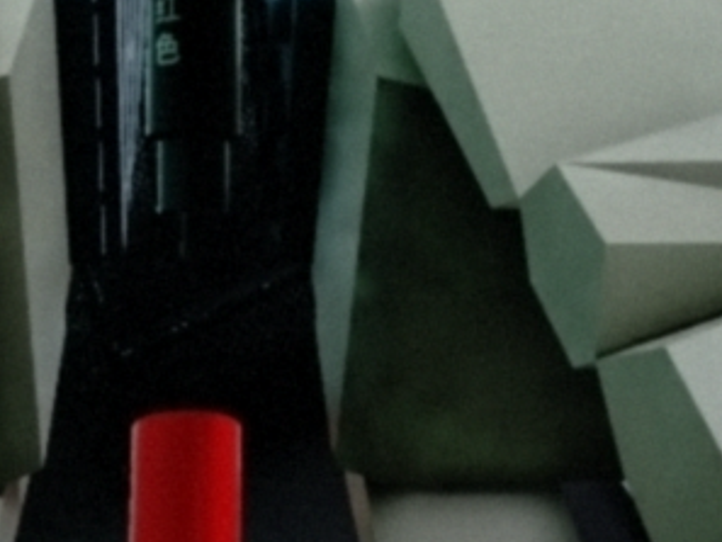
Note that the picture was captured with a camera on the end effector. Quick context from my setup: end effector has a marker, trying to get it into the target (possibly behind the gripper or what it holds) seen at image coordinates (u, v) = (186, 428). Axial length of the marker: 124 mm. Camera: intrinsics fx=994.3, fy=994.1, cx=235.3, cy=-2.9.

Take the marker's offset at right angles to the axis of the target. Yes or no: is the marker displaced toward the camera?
Yes
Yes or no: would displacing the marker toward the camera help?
No
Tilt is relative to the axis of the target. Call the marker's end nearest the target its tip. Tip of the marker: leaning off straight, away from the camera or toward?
Away
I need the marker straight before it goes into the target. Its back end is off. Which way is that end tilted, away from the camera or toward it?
Toward the camera.
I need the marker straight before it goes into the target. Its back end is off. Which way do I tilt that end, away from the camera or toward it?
Away from the camera.
